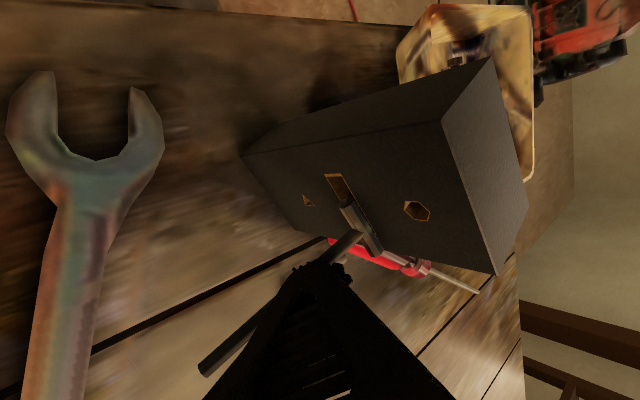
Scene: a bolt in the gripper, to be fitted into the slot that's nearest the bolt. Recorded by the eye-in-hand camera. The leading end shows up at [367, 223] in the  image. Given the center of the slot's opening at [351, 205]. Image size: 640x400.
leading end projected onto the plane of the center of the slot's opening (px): [369, 220]

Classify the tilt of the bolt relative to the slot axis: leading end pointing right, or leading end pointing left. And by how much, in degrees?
9° right
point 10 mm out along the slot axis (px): [336, 222]

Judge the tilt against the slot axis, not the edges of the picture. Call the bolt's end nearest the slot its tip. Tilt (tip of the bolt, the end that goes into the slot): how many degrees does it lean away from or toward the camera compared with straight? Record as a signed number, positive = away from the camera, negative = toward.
-13°

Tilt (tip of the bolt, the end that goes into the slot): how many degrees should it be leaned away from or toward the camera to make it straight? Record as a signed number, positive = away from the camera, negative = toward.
13°
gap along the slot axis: 2 mm
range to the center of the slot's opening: 12.1 cm
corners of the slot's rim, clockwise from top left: [326, 176], [341, 176], [375, 233], [359, 230]
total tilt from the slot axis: 16°
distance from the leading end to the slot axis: 10 mm
